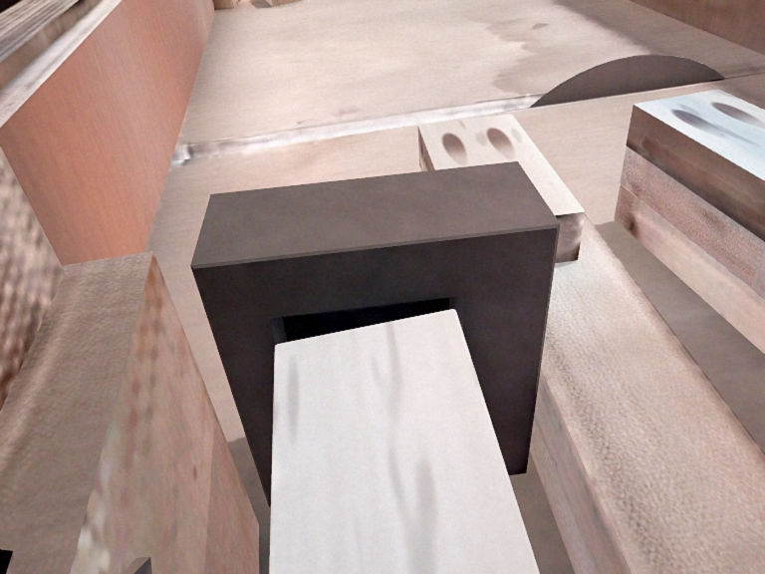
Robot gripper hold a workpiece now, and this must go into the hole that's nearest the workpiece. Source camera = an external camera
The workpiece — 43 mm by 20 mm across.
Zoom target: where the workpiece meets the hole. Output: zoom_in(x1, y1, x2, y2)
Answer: zoom_in(160, 144, 590, 574)
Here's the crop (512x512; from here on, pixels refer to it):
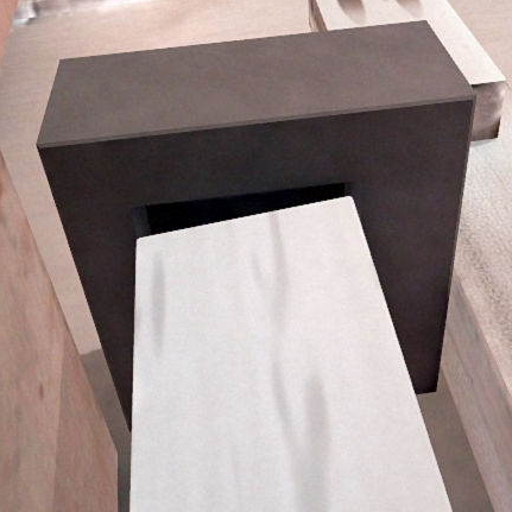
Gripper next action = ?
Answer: Swing the workpiece's tail end 4° nearer to the camera, pivoting on its leading end. Twist it 6° clockwise, as seen from its tail end. Then guide it straight in.
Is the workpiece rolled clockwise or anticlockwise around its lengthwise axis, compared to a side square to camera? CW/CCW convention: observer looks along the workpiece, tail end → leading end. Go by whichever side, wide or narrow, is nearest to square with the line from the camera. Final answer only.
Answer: anticlockwise
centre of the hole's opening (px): (251, 237)
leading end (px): (252, 249)
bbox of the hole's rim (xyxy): [129, 180, 362, 289]
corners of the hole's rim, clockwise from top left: (129, 207), (362, 180), (360, 263), (149, 289)
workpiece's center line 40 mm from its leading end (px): (278, 432)
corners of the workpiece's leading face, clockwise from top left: (135, 237), (351, 194), (358, 260), (161, 300)
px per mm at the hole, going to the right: 4.8
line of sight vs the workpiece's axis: 48°
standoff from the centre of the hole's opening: 4 mm
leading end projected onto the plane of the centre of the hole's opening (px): (250, 236)
